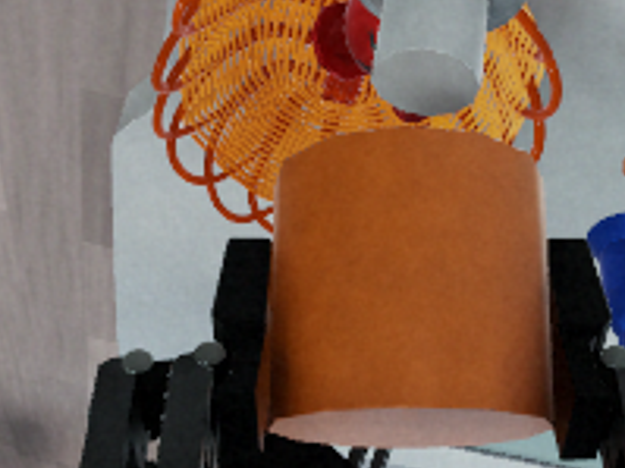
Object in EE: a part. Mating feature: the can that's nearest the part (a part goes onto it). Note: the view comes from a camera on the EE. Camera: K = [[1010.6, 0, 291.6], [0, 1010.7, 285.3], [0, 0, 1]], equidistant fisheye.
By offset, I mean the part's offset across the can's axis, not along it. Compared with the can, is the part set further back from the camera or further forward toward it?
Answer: Further back
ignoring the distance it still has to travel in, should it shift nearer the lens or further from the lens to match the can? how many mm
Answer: nearer the lens, 3.5 mm
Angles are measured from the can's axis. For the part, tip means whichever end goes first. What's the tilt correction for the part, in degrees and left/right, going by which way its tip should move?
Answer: 8° right
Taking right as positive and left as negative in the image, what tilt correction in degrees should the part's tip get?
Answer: 8°
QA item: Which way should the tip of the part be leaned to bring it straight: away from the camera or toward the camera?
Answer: The tip should be leaned 10° away from the camera.
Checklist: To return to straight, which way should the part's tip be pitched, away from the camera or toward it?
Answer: The tip should be pitched 10° away from the camera.
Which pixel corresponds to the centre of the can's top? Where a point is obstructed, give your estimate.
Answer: (424, 84)
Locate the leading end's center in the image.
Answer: (408, 182)
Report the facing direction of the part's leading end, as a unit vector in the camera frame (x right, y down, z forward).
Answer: [0.02, -0.96, 0.28]
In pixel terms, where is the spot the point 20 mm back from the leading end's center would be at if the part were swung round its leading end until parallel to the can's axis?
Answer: (392, 293)
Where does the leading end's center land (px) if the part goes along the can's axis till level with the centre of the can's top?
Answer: (420, 96)
